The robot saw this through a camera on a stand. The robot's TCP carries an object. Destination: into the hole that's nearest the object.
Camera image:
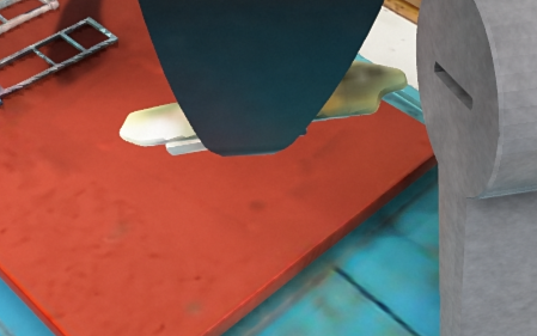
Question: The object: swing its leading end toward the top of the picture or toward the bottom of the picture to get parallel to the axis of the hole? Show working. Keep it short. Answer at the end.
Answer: Leading end at (406, 75)
30 mm back along its center line: (220, 118)
If it were straight, that would be at (217, 100)
The difference has a component of 18.2 px toward the bottom of the picture
At about 6.5 px/mm, that's 18.2 / 6.5 = 2.8 mm
Its tail end leans asin(2.8 / 30) = 5° that way, so its leading end points toward the top of the picture
Final answer: down

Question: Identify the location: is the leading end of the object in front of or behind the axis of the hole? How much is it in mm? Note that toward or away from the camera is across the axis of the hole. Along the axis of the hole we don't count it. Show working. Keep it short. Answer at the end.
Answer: Leading end at (406, 75), hole at (452, 85)
Gap along the axis ≈ 6.0 mm
Pushed straight in, it lands at (442, 71)
Its miss has a component of 7.9 px away from the viewer
Scale that way ≈ 2.16 px/mm
Offset = 7.9 / 2.16 = 3.7 mm
Final answer: 3.7 mm behind

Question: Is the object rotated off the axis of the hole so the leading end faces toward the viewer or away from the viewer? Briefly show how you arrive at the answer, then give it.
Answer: If it were straight, the object would be seen about 73° from end-on
It's seen about 76° from end-on
Its tail end leans 76 - 73 = 3° away from the viewer, so its leading end points toward the viewer
Final answer: toward

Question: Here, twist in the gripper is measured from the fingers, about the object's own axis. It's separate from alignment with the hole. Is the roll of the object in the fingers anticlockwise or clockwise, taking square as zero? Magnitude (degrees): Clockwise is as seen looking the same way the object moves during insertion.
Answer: 3° anticlockwise

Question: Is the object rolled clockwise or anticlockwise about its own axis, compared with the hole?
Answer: clockwise

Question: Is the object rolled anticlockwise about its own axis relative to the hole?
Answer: no

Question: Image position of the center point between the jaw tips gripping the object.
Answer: (243, 116)

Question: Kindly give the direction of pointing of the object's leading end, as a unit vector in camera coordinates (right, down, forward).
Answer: [0.97, -0.22, 0.08]

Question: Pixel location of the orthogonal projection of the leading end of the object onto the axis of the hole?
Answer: (415, 90)
